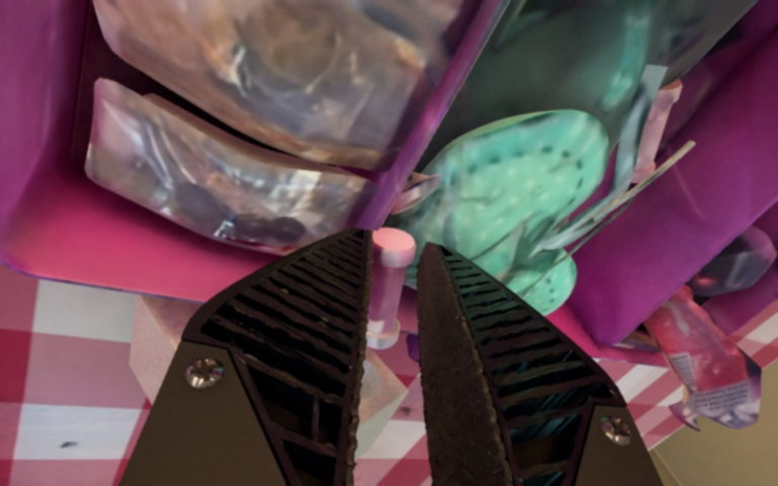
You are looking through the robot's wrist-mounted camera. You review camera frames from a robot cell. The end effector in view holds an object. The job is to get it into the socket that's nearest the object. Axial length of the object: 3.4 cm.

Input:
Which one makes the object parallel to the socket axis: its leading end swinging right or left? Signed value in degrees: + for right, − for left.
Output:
-12

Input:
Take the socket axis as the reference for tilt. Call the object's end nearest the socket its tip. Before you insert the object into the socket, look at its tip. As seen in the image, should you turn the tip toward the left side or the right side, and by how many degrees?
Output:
The left side, 12 degrees

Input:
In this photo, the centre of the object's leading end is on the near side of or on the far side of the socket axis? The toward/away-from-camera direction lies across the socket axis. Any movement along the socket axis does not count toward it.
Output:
Far side

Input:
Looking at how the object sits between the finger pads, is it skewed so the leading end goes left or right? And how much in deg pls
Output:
Right, 4°
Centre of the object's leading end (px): [376, 335]
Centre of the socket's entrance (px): [358, 376]
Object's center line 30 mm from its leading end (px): [395, 250]
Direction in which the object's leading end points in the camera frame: [-0.18, 0.85, 0.50]
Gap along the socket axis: 16 mm
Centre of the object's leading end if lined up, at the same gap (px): [377, 342]
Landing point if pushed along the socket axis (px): [358, 369]
